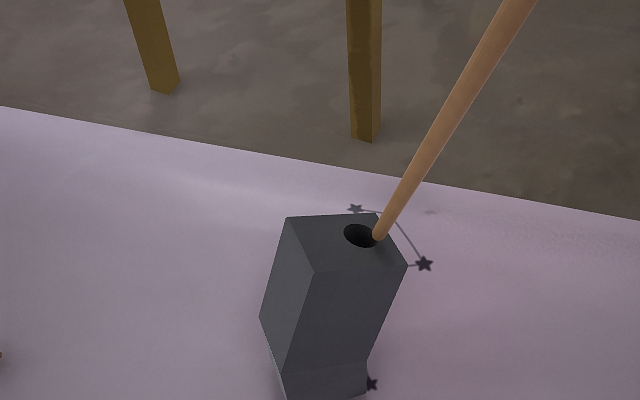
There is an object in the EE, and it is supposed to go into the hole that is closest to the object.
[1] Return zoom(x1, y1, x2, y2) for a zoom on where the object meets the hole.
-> zoom(310, 130, 450, 270)
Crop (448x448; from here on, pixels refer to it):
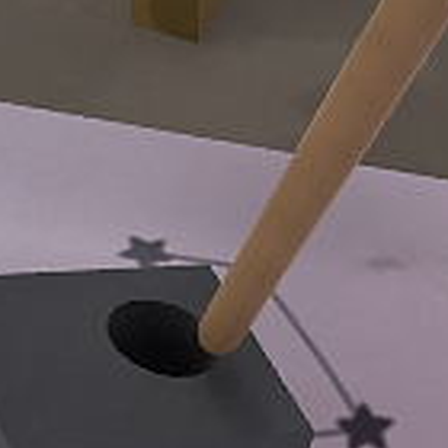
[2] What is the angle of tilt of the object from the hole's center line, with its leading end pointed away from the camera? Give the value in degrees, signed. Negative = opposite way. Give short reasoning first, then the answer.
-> If it were straight, the object would be seen about 53° from end-on
It's seen about 47° from end-on
Its rear end leans 53 - 47 = 6° closer to the camera, so its leading end points farther from the camera
=> +6
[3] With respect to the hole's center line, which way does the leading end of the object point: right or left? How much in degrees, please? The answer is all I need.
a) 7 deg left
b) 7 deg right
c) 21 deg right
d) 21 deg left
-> a
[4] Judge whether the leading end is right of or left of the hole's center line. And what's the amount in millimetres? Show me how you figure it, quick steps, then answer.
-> Leading end at (213, 342), hole at (162, 337)
Gap along the axis ≈ 1.8 mm
Pushed straight in, it lands at (208, 357)
Its miss has a component of 49.3 px right
Scale that way ≈ 11.3 px/mm
Offset = 49.3 / 11.3 = 4.4 mm
=> Right, 4.4 mm
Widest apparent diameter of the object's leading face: 45 px
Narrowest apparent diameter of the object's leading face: 31 px
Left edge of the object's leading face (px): (193, 332)
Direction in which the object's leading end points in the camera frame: [-0.32, 0.66, 0.68]
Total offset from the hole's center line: 4.4 mm
